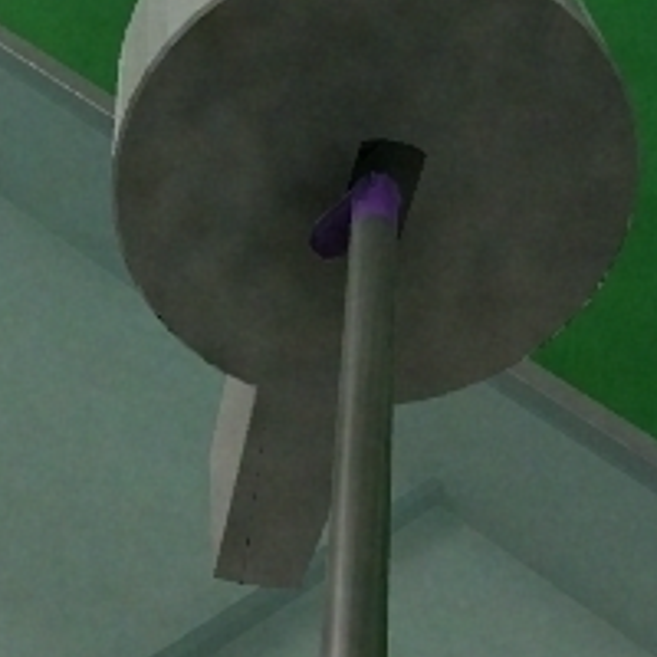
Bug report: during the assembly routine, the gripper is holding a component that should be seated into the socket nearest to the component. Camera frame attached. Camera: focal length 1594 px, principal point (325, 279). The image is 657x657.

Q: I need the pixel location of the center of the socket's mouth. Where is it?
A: (378, 196)
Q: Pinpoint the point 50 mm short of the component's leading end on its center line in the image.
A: (336, 477)
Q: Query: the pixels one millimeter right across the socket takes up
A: 8.5
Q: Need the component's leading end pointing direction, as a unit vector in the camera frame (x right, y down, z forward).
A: [0.05, -0.52, 0.85]
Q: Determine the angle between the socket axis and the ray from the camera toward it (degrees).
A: 30°
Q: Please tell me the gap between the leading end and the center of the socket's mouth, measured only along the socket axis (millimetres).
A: 2.2 mm
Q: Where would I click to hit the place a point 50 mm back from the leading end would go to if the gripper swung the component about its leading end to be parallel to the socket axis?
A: (408, 484)
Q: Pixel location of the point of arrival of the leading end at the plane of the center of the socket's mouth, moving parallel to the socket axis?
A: (353, 198)
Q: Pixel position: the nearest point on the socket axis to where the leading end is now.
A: (381, 206)
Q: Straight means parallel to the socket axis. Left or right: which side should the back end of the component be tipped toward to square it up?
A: Right
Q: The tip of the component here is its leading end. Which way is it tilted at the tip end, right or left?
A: right
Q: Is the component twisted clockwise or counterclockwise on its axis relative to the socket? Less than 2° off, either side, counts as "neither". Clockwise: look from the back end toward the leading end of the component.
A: clockwise
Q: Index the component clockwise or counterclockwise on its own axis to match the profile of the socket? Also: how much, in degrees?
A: counterclockwise, 29°
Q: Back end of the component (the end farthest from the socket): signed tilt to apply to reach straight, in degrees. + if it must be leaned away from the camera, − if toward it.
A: 2°
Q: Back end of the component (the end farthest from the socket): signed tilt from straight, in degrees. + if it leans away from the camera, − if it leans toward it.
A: -2°
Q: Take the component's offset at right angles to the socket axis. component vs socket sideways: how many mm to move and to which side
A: 3.0 mm, right
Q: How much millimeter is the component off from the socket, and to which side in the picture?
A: 3.0 mm to the left
